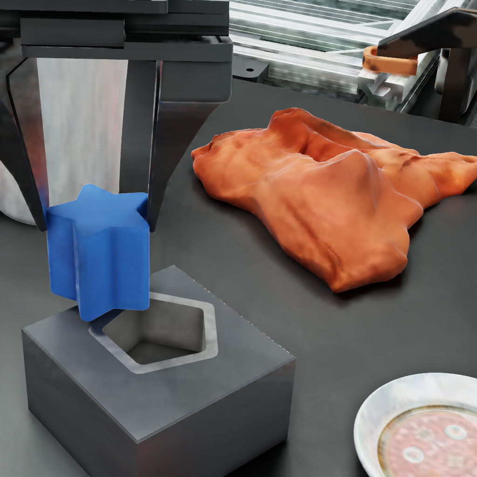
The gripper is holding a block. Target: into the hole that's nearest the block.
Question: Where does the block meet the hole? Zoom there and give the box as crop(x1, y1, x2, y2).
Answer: crop(0, 140, 290, 430)
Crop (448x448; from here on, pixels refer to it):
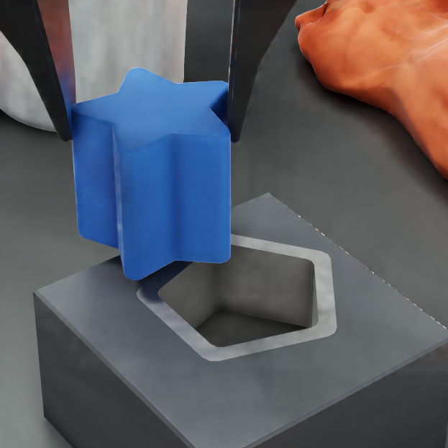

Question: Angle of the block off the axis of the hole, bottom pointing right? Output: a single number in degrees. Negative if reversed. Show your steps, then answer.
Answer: Bottom at (161,233)
30 mm back along its center line: (158,139)
If it were straight, that would be at (159,140)
The difference has a component of 0.6 px left
At about 3.87 px/mm, that's 0.6 / 3.87 = 0.2 mm
Its top leans asin(0.2 / 30) = 0° that way
So: 0

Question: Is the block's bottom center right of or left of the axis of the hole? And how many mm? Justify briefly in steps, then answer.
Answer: Bottom at (161,233), hole at (244,292)
Gap along the axis ≈ 5.9 mm
Pushed straight in, it lands at (162,250)
Its miss has a component of 81.8 px left
Scale that way ≈ 3.73 px/mm
Offset = 81.8 / 3.73 = 21.9 mm
So: Left, 21.9 mm

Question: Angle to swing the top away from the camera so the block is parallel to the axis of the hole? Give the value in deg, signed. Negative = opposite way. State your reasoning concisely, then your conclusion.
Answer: Bottom at (161,233)
30 mm back along its center line: (158,139)
If it were straight, that would be at (159,140)
The difference has a component of 0.7 px away from the camera
At about 2.08 px/mm, that's 0.7 / 2.08 = 0.3 mm
Its top leans asin(0.3 / 30) = 1° that way, so its bottom points toward the camera
So: -1

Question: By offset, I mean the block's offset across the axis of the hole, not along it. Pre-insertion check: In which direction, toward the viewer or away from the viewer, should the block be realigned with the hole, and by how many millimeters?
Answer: Toward the viewer, 19.0 mm

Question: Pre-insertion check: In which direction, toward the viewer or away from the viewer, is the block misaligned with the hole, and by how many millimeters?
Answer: Away from the viewer, 19.0 mm

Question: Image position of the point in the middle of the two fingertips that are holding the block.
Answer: (155,136)

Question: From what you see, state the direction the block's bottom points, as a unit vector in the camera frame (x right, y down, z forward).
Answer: [-0.05, 0.84, 0.54]

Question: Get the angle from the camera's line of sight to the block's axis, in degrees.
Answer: 54 degrees
